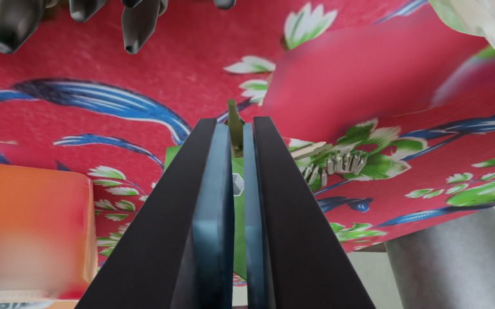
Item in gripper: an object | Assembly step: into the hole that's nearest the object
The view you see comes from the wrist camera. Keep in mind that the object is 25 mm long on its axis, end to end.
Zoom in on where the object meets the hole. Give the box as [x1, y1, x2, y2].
[180, 90, 310, 220]
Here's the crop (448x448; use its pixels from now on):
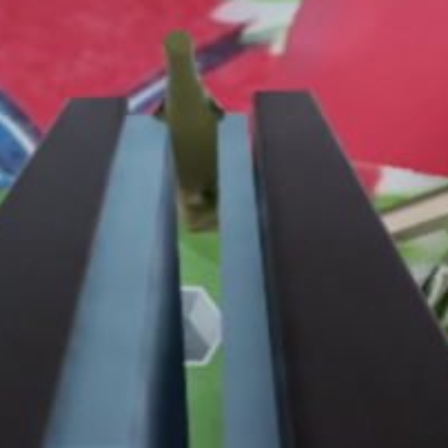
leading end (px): (204, 213)
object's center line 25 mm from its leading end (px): (176, 39)
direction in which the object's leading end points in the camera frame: [0.04, 0.40, 0.91]
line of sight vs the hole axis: 12.0°
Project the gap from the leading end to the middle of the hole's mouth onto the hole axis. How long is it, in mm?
Can't tell exactly from nearly end-on: about 25 to 37 mm. A side view would settle it.
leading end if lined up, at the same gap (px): (205, 248)
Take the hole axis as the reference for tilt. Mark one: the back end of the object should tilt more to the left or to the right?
right
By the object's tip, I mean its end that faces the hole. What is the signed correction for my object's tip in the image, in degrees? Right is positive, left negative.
-9.4°
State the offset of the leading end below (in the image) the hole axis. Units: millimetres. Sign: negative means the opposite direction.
-3
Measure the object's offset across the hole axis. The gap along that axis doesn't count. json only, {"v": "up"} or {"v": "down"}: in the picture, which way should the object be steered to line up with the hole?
{"v": "down"}
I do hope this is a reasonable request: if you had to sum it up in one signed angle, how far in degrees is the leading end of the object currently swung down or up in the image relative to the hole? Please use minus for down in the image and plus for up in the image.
-6.6°
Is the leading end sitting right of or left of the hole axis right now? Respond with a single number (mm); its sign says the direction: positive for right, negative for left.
0
